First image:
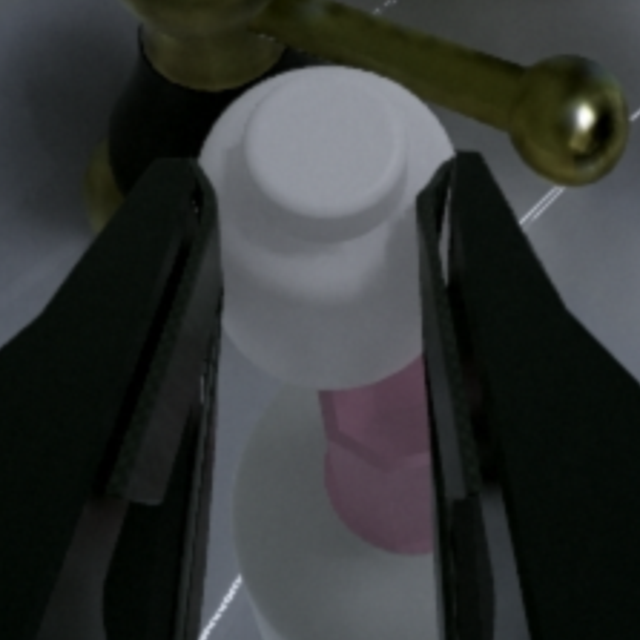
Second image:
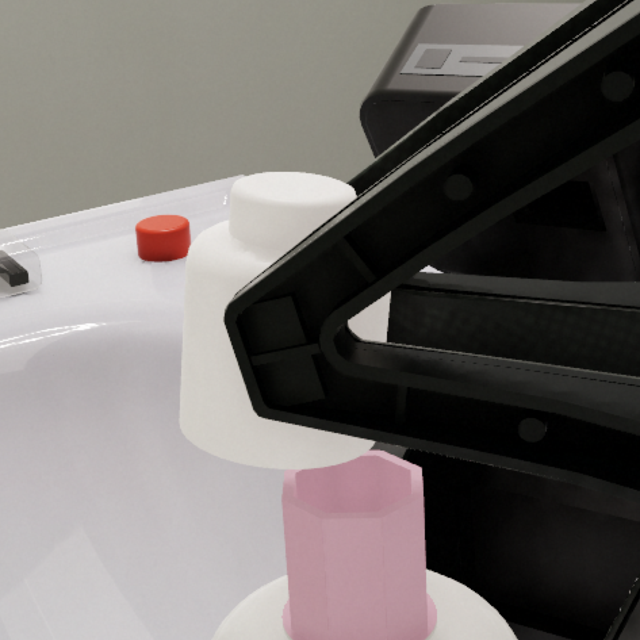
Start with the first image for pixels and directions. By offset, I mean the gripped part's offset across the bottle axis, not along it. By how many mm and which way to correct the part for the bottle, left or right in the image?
5 mm right
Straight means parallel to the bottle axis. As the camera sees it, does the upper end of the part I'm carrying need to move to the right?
No
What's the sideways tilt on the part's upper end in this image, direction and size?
Right, 3°
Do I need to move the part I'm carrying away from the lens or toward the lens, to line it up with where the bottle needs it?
I need to move it toward the lens.
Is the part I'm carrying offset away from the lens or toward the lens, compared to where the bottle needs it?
It's offset away from the lens.
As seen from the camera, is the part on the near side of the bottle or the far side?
far
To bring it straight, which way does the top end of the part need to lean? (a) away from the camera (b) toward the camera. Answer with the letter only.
a
